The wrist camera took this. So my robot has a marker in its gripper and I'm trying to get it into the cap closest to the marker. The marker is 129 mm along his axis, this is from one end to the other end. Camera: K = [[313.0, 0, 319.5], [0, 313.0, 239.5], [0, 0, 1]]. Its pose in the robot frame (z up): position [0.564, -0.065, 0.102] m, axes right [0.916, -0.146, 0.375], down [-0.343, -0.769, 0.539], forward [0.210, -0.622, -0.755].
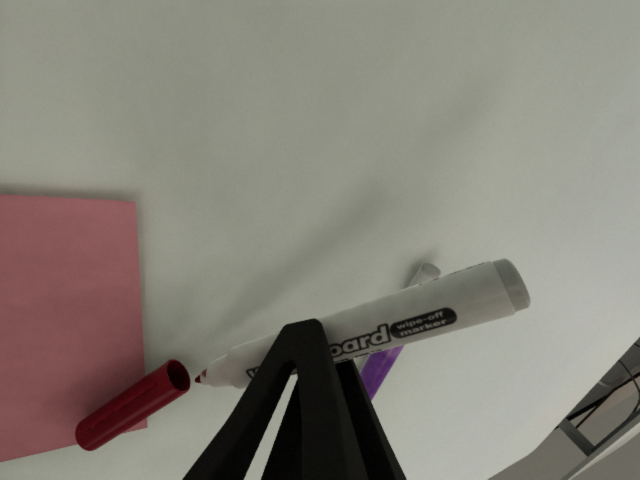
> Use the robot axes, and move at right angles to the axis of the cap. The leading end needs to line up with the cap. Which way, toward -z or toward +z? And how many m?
-z, 0.0030 m

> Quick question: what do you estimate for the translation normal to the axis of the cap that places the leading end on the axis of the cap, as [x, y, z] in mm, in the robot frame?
[-1.4, 4.8, -3.0]

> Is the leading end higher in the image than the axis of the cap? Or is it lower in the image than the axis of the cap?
Lower

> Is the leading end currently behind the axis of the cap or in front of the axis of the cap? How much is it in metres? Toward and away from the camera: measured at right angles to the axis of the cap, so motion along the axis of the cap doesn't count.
Behind, 0.0018 m

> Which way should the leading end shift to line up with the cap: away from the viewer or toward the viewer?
Toward

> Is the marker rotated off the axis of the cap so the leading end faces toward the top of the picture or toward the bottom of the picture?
Up

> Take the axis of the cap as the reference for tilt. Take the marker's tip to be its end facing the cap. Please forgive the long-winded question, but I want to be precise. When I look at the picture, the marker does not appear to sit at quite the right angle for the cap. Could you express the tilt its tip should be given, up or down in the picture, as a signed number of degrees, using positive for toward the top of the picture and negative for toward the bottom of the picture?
-12°

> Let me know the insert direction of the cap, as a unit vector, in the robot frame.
[-0.96, -0.27, 0.01]

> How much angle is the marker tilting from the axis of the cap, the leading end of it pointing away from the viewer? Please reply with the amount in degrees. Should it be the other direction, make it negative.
22

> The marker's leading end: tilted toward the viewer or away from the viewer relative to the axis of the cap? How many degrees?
Away, 22°

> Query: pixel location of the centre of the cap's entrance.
(178, 375)

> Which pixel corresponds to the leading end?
(194, 380)

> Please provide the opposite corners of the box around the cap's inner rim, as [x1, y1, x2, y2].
[167, 360, 189, 390]

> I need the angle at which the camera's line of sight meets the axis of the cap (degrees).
61°

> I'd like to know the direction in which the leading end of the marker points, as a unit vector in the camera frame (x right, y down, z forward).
[-0.86, 0.38, 0.36]

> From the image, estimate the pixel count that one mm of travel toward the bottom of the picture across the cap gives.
2.4

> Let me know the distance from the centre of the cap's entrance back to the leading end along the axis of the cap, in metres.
0.0039 m

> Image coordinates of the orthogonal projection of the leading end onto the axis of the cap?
(186, 370)

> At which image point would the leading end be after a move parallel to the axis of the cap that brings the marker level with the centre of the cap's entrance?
(187, 385)

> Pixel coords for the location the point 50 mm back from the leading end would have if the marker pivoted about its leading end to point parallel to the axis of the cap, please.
(292, 316)
